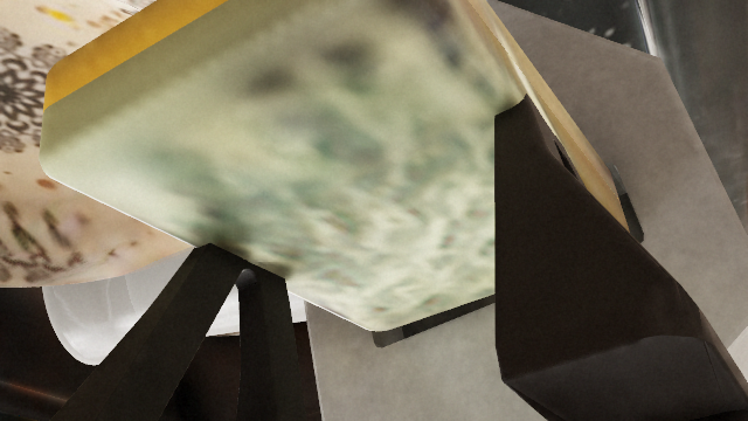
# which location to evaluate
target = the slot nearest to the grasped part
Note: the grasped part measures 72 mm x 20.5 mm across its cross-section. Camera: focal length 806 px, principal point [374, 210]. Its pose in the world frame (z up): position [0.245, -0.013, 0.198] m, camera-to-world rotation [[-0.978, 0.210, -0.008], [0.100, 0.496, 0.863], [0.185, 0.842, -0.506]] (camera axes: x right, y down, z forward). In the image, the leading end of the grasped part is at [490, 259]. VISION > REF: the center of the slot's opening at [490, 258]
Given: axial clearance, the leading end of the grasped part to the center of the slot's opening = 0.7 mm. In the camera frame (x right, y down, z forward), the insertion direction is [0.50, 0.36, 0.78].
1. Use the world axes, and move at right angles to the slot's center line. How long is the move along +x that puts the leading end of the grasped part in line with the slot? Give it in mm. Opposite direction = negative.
+0.1
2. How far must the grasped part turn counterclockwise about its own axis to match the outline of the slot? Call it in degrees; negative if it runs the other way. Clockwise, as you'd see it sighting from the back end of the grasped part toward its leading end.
+4
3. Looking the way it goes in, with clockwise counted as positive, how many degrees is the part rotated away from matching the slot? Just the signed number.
+4
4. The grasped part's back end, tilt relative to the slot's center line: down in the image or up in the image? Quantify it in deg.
up, 1°
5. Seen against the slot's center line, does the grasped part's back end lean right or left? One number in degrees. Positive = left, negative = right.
+1
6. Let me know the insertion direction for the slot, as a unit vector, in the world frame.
[-0.42, 0.91, 0.00]
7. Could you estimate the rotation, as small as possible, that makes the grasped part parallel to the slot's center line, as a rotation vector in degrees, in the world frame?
[-1, 0, -1]
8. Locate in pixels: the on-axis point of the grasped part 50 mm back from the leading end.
[392, 182]
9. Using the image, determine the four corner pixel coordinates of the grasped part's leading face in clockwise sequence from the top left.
[373, 267], [606, 177], [629, 250], [382, 334]
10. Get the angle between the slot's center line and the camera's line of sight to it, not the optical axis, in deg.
30°
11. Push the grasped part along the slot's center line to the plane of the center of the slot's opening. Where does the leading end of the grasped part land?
[491, 260]
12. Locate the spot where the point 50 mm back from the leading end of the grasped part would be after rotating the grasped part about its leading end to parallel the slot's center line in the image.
[396, 184]
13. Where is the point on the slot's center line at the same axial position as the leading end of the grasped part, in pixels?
[488, 257]
